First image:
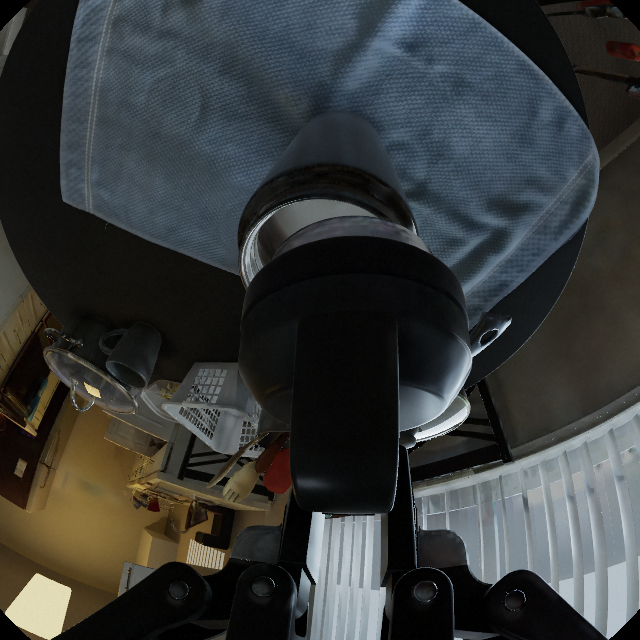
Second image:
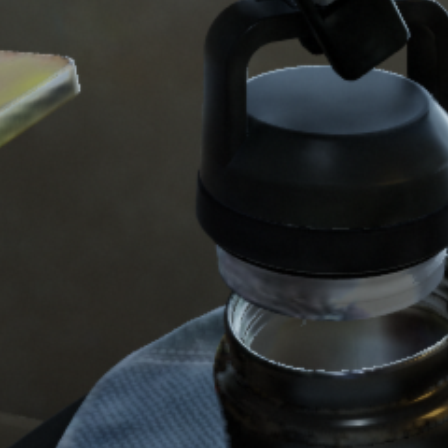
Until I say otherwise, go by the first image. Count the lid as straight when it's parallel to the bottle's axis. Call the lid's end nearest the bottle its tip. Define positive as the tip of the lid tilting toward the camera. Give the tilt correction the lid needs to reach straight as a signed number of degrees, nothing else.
-7

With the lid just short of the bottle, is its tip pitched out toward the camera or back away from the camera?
Out toward the camera

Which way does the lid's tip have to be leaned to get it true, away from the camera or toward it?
Away

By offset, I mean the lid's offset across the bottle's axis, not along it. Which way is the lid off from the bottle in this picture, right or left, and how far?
Right, 12 mm

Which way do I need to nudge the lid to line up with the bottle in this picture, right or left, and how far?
Left, 12 mm

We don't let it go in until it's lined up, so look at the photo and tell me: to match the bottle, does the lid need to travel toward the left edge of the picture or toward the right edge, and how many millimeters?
Toward the left edge, 12 mm

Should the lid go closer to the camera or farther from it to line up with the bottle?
Farther

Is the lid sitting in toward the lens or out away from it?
in

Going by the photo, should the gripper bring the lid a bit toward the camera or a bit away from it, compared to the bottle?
A bit away from the camera, 1 mm.
